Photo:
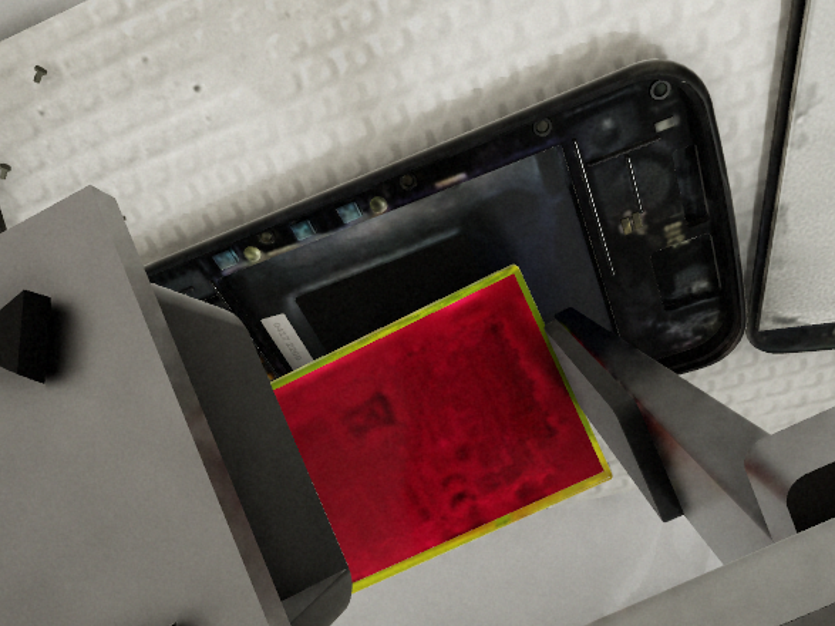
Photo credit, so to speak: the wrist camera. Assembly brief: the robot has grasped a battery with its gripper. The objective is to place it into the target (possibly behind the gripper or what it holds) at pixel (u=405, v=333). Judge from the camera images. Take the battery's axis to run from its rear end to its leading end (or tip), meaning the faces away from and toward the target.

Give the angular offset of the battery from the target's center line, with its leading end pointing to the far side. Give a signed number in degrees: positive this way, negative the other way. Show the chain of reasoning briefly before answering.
If it were straight, the battery would be seen about 46° from end-on
It's seen about 22° from end-on
Its rear end leans 46 - 22 = 24° to the near side, so its leading end points to the far side
So: 24
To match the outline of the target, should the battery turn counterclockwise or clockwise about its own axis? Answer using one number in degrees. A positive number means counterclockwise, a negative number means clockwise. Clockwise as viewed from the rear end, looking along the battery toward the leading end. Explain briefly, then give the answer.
Across its leading end, its midline runs from (239, 521) to (564, 370)
Matched to the target, that would run from (234, 514) to (567, 379)
So it's rolled about 3° counterclockwise
So: -3
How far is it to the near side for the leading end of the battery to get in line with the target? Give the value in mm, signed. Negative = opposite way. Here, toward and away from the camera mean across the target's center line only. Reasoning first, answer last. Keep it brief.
Leading end at (397, 448), target at (405, 333)
Gap along the axis ≈ 21.1 mm
Pushed straight in, it lands at (401, 383)
Its miss has a component of 50.4 px to the far side
Scale that way ≈ 3.45 px/mm
Offset = 50.4 / 3.45 = 14.6 mm
So: 14.6
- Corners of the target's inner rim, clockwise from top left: (55, 314), (701, 50), (751, 352), (227, 503)
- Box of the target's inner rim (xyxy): [55, 50, 751, 503]
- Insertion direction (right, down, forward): [0.02, -0.62, 0.79]
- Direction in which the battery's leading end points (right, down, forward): [-0.01, -0.26, 0.97]
